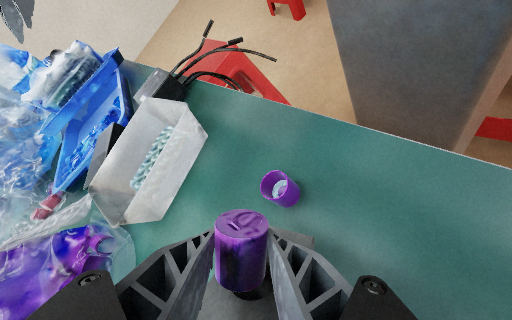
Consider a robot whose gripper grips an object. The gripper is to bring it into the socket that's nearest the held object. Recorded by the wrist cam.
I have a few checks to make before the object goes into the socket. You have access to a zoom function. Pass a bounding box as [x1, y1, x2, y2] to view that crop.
[170, 170, 320, 320]
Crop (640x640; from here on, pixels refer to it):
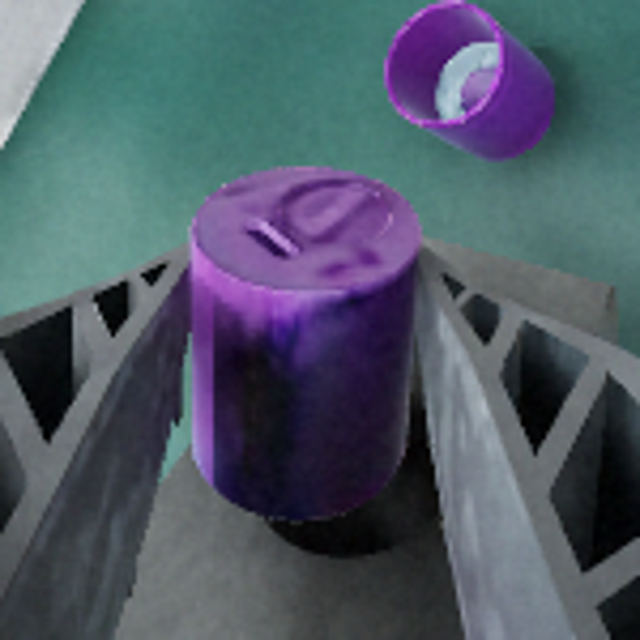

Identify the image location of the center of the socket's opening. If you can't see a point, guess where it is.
(355, 441)

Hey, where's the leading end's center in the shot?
(300, 429)

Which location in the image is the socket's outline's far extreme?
(332, 353)

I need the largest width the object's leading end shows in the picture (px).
214 px

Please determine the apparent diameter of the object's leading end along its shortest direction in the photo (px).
166 px

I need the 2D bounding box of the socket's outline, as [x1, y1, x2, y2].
[245, 348, 467, 557]

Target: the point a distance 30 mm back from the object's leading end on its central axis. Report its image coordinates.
(307, 221)

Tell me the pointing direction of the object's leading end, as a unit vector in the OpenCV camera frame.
[-0.05, 0.97, 0.25]

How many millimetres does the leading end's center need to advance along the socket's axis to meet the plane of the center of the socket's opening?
4 mm

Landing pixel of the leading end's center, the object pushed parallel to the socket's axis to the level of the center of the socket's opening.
(305, 449)

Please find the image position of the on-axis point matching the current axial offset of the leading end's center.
(351, 420)

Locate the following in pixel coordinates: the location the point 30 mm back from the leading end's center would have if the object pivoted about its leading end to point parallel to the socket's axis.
(255, 251)

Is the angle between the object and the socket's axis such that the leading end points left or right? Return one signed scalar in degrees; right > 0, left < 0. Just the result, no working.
-13

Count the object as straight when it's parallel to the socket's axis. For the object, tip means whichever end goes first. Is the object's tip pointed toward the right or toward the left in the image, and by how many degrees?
Toward the left, 13°

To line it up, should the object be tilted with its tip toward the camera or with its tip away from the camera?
Tilt it 7° with its tip away from the camera.

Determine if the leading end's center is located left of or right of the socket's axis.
Left

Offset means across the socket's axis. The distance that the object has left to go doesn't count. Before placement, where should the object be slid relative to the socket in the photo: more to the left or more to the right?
It should be slid more to the right.
